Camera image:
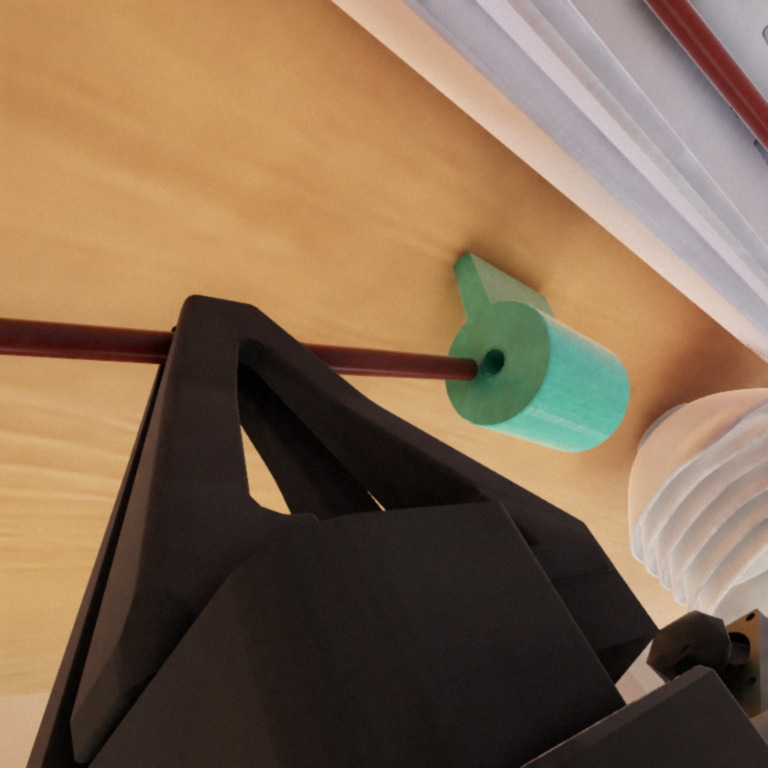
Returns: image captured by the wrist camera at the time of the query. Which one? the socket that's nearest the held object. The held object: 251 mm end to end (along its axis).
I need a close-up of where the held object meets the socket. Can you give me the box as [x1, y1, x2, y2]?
[380, 300, 510, 430]
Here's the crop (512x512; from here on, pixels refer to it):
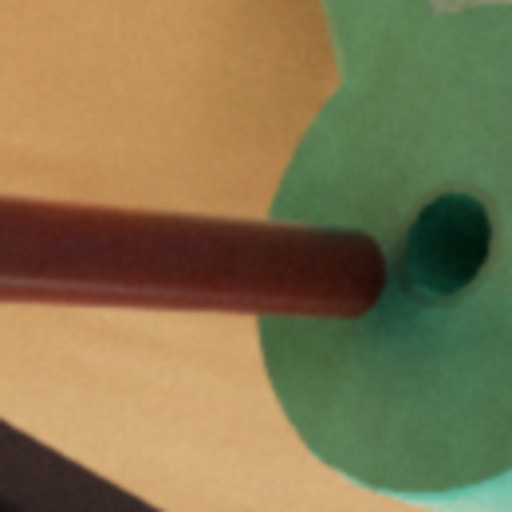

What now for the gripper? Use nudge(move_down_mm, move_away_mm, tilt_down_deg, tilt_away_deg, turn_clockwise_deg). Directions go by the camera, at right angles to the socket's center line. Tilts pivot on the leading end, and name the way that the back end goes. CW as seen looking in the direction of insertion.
nudge(-4.4, -5.6, -11, 6, 0)

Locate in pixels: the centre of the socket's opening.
(447, 244)

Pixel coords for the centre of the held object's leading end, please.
(348, 273)

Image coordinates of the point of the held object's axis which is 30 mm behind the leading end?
(40, 251)

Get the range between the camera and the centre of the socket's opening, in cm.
16.1 cm

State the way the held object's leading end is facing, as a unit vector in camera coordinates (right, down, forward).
[0.73, 0.03, 0.69]

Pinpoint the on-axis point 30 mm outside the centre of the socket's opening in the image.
(141, 114)

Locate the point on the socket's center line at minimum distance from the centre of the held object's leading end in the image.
(430, 237)

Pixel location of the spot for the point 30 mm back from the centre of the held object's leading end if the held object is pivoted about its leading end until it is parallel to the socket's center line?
(38, 151)

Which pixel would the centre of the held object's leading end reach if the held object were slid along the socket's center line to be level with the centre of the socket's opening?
(365, 280)

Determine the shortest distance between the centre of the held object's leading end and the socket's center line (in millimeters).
7 mm
